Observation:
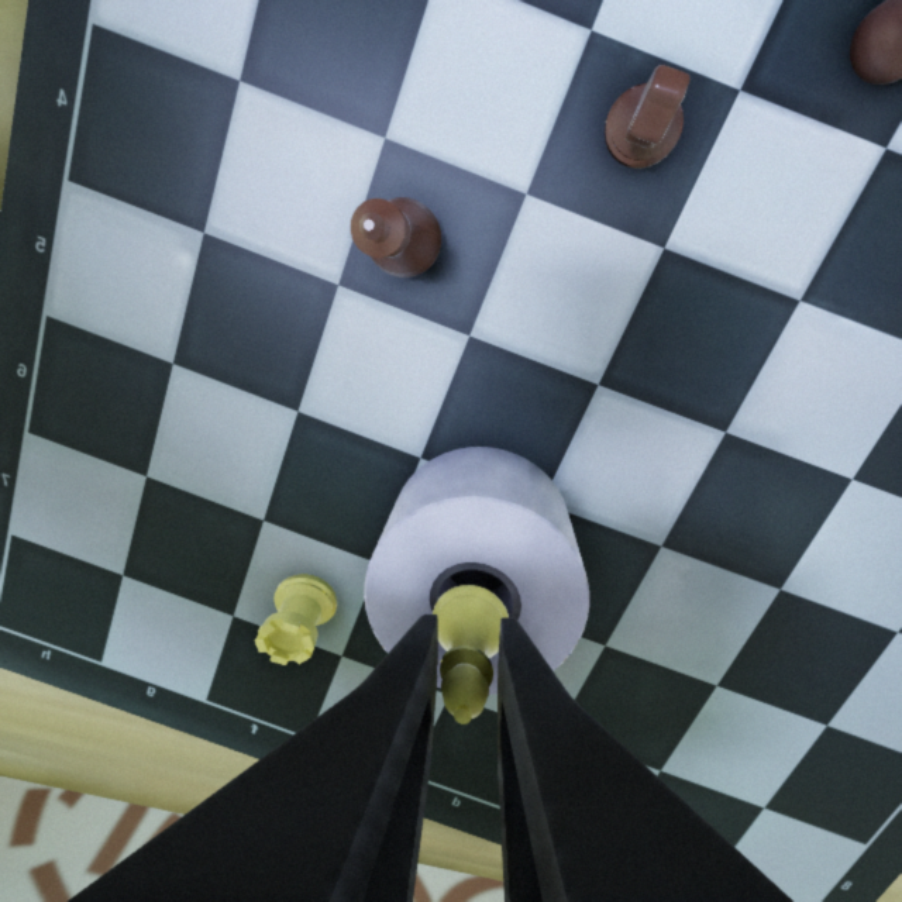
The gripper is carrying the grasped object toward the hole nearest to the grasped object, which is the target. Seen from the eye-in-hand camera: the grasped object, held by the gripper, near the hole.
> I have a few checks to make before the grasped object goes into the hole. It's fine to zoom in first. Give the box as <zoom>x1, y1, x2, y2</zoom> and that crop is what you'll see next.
<zoom>330, 480, 620, 770</zoom>
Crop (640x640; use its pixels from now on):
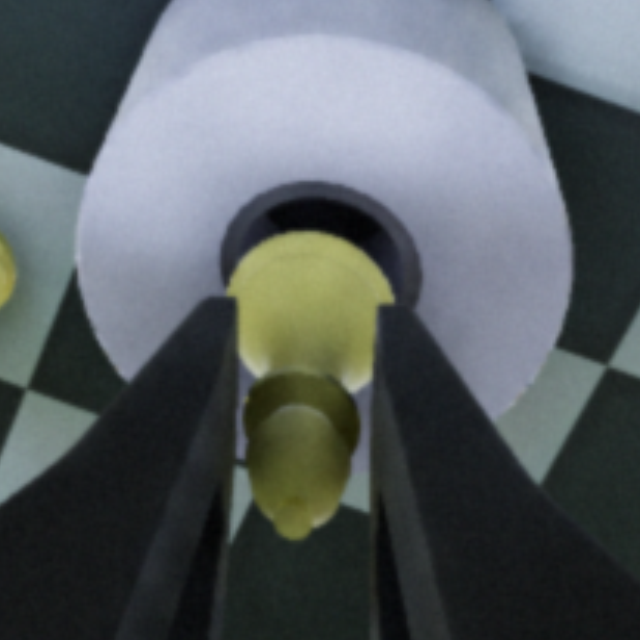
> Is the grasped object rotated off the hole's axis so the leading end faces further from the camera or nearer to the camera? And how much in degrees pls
further, 6°
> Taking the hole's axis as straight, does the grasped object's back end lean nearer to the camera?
yes
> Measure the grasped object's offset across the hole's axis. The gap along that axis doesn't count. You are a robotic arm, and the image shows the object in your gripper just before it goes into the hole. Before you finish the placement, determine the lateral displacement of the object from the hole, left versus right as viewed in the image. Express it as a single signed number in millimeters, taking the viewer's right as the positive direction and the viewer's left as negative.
-0.7 mm
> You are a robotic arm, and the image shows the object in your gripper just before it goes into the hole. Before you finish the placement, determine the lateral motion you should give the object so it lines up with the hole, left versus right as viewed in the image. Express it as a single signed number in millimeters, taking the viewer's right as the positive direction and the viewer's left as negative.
+0.7 mm
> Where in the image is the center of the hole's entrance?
(320, 270)
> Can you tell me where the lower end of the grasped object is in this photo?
(311, 306)
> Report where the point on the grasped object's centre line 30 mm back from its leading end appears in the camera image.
(303, 499)
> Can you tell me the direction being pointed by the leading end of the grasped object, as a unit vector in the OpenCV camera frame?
[0.05, -0.20, 0.98]
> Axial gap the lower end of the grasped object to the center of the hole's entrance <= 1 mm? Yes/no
no
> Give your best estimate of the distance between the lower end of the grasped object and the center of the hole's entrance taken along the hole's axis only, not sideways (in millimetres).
6.9 mm
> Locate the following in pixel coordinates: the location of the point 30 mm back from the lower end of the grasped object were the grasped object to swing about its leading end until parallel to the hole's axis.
(293, 532)
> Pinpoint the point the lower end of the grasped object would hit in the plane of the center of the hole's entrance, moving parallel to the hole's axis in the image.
(314, 268)
